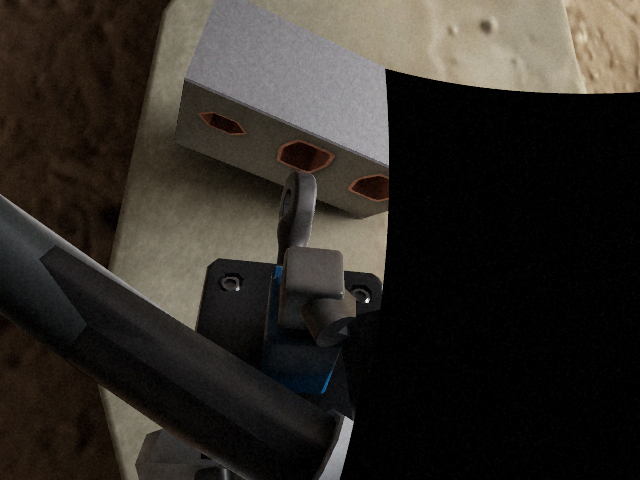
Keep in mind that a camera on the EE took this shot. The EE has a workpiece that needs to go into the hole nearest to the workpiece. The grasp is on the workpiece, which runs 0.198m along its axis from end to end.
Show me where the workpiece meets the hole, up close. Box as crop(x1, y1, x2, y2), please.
crop(230, 90, 400, 260)
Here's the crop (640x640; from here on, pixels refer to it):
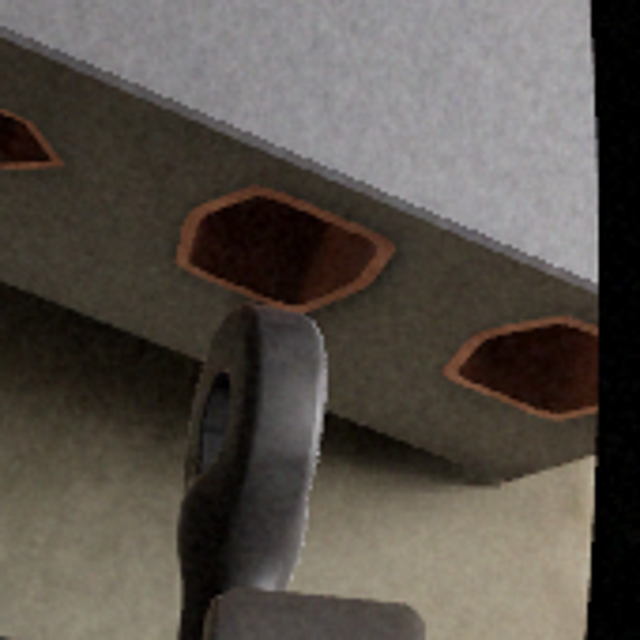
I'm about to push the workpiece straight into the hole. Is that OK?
No. Swing the workpiece's back end 13° to the left and 4° toward the viewer, pivoting on its leading end. Shift the workpiece 8.2 mm away from the viewer. Then push it straight in.
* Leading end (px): [267, 309]
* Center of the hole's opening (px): [274, 253]
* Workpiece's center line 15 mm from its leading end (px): [247, 506]
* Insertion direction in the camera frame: [0.31, -0.94, 0.17]
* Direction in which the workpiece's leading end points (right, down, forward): [0.10, -0.99, 0.09]
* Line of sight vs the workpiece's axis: 78°
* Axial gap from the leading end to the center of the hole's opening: 6.9 mm
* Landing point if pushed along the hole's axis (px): [296, 226]
